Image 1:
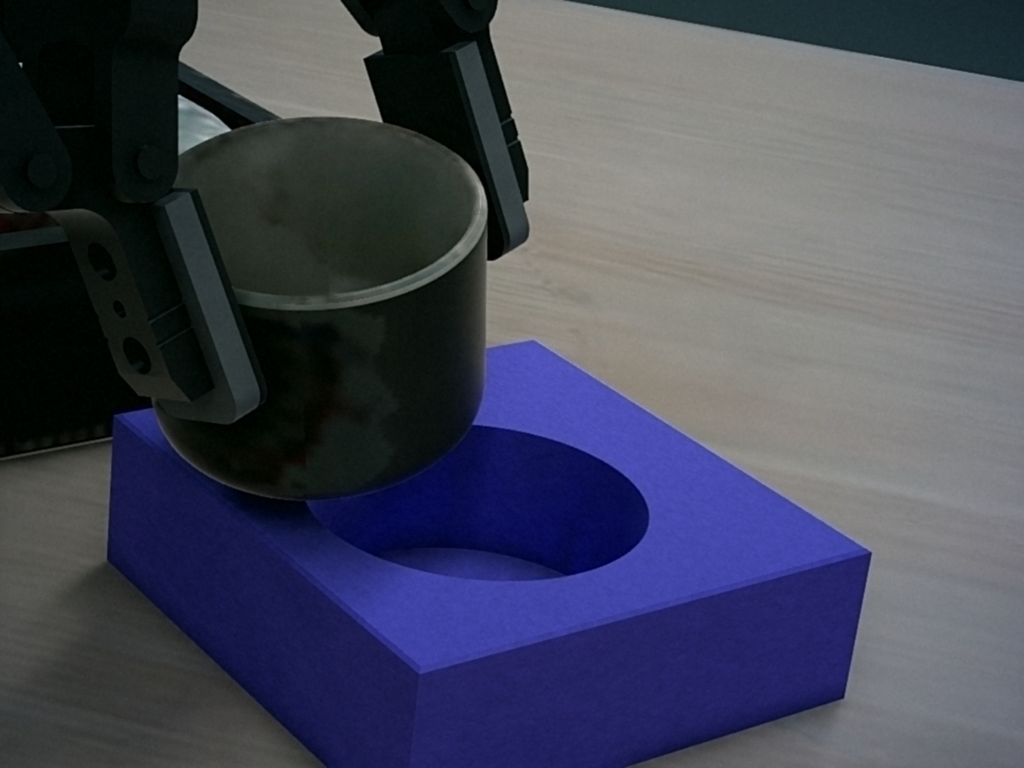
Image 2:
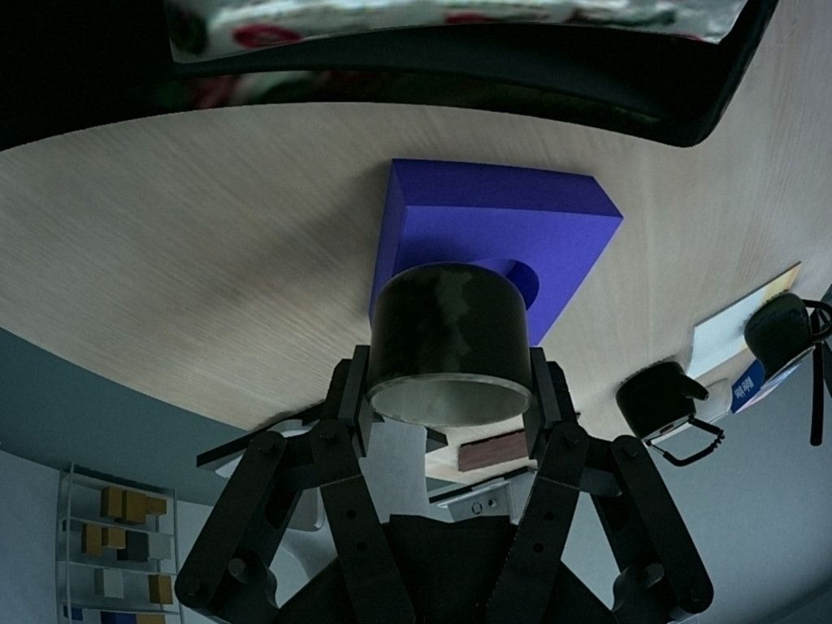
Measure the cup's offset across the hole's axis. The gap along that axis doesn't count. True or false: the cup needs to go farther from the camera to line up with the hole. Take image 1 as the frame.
False

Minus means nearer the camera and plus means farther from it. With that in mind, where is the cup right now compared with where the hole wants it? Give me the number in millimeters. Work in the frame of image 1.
+3.5 mm

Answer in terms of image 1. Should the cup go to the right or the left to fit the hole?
It should go to the right.

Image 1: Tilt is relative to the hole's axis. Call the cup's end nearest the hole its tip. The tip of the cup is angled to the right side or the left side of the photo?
It is angled to the right side.

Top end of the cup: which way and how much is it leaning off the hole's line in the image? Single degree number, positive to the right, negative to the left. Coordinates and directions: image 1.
-5.5°

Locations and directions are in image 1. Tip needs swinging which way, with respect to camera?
Toward the camera.

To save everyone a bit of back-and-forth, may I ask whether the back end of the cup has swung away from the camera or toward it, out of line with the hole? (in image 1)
Toward

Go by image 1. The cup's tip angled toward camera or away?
away
